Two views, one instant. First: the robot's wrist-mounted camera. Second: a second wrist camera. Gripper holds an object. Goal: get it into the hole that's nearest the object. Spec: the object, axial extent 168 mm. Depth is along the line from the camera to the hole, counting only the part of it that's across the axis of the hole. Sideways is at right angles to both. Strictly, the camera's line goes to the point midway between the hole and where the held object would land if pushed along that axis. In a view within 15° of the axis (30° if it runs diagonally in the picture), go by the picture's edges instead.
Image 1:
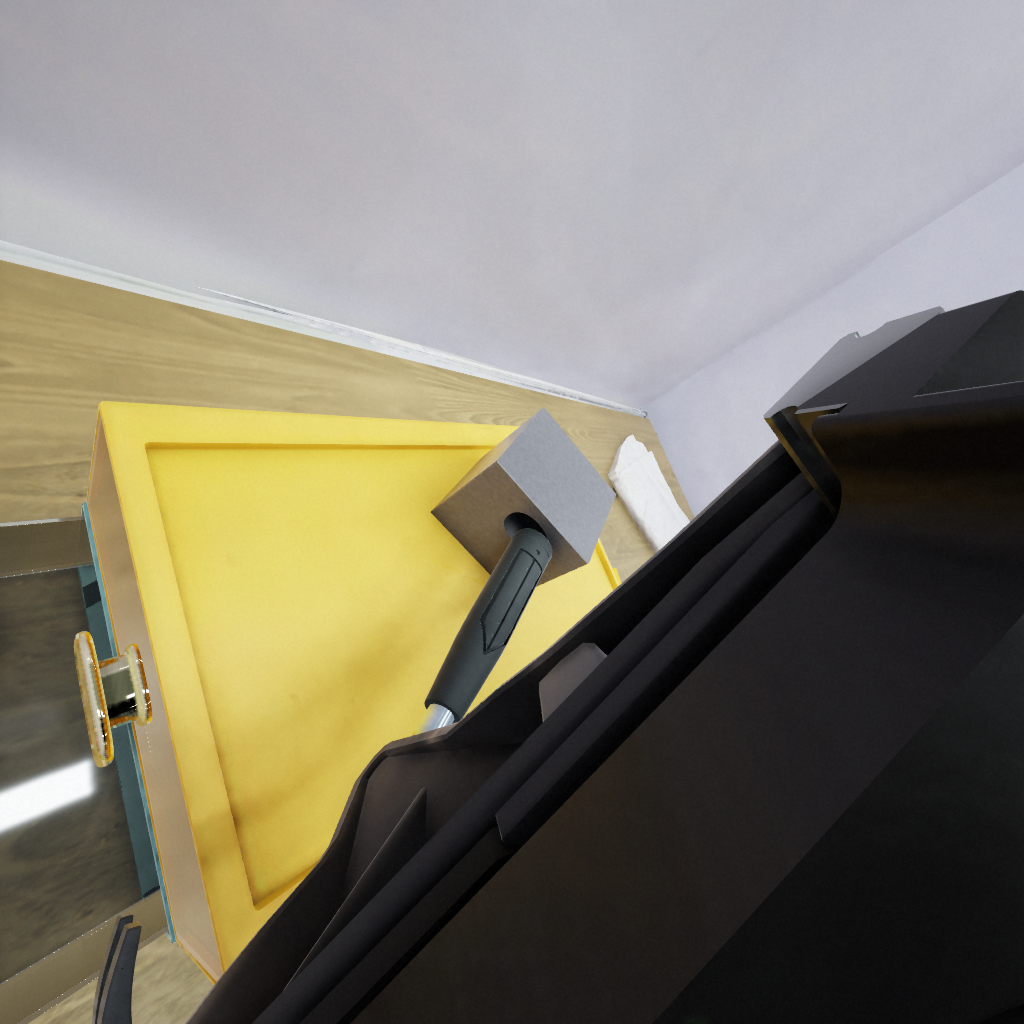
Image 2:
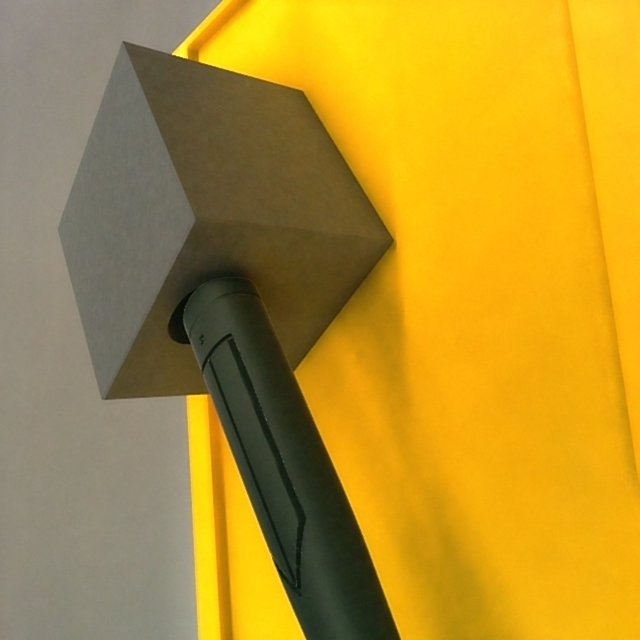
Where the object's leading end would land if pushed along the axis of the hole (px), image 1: [535, 541]
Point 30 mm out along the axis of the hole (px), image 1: [497, 578]
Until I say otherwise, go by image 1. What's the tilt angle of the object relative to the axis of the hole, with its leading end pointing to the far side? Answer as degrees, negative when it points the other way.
0
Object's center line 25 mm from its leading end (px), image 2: [256, 397]
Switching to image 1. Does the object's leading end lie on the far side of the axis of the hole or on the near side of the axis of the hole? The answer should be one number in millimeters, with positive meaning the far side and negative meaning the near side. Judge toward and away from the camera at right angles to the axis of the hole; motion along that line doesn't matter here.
+1.5
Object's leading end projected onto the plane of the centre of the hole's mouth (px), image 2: [216, 296]
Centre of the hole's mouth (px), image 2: [209, 314]
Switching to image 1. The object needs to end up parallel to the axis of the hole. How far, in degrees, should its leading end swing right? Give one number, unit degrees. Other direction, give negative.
0
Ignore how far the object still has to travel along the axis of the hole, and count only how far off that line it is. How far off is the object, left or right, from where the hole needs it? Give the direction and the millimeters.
5.6 mm right
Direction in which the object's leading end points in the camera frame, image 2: [-0.38, -0.77, 0.52]
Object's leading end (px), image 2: [217, 299]
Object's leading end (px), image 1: [534, 542]
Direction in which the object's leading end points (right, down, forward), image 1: [0.37, -0.55, 0.75]
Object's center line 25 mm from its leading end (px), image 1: [513, 581]
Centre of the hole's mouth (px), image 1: [525, 532]
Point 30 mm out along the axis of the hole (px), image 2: [255, 432]
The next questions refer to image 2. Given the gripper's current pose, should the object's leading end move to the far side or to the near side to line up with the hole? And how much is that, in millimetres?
Far side, 5.1 mm
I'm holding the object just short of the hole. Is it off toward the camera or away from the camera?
It's off toward the camera.
